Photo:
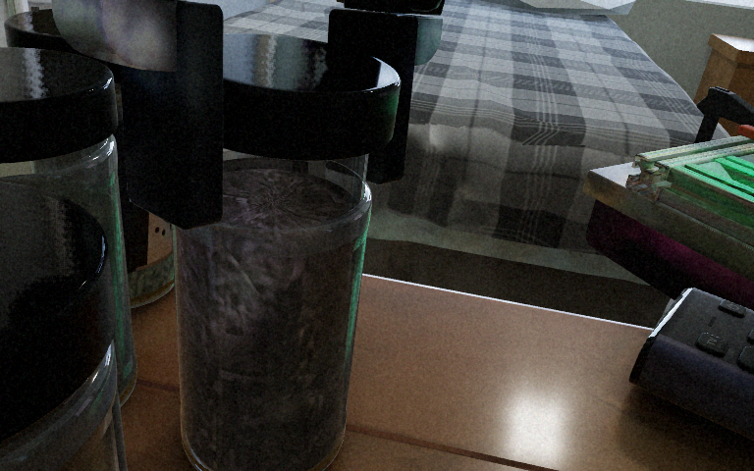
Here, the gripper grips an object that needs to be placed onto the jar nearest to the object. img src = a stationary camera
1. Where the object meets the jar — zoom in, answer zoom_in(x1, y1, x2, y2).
zoom_in(190, 20, 540, 370)
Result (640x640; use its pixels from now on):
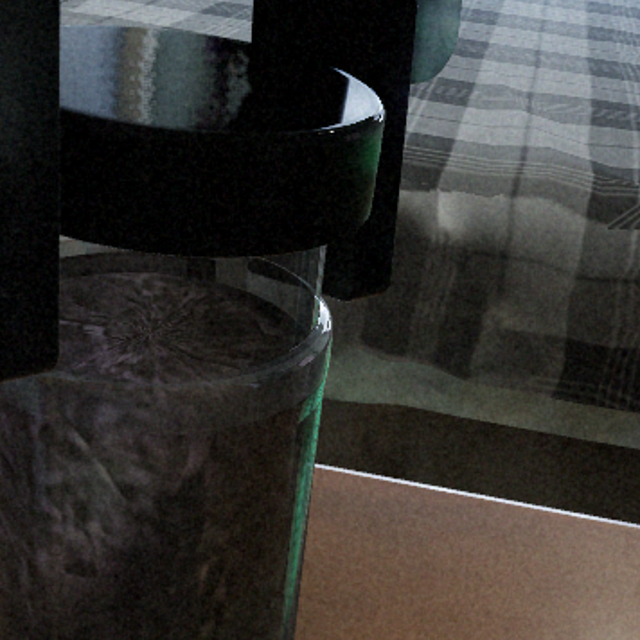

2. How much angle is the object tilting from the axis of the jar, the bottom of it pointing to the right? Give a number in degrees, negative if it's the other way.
-2

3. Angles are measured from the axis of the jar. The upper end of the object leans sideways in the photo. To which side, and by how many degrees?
Right, 2°

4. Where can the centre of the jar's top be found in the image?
(151, 297)

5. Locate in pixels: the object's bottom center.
(172, 180)

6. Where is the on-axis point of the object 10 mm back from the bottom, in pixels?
(179, 92)

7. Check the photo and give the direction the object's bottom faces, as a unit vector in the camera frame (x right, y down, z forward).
[-0.15, 0.87, 0.47]

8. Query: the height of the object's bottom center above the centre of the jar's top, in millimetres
14.9

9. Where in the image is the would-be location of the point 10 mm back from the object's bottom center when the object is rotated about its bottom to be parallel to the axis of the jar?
(176, 91)

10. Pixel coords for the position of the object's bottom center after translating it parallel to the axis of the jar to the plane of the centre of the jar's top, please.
(167, 300)
